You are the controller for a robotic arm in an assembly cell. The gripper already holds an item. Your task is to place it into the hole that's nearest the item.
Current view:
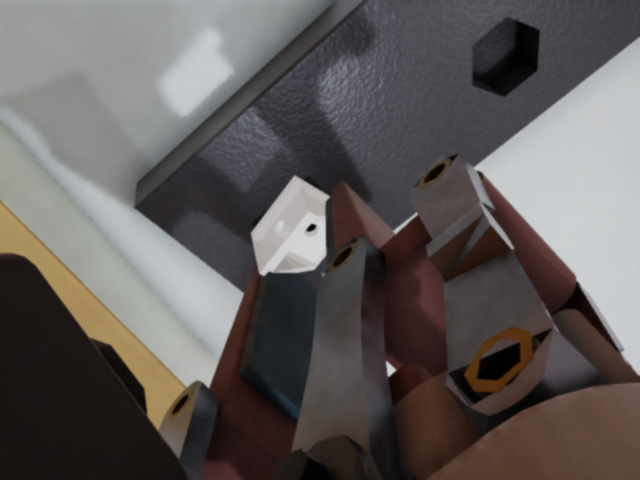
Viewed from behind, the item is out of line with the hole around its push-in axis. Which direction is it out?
Counterclockwise
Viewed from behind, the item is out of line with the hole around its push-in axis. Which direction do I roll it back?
Clockwise
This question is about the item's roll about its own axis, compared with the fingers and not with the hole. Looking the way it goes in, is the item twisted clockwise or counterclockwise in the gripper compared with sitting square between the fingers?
It's twisted counterclockwise in the gripper.
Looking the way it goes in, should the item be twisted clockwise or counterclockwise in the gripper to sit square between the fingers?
It should be twisted clockwise in the gripper.
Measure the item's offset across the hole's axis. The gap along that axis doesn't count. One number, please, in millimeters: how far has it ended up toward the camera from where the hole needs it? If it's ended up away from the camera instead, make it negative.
+3.5 mm
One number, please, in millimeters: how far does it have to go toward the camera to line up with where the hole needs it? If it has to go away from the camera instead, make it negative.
-3.5 mm
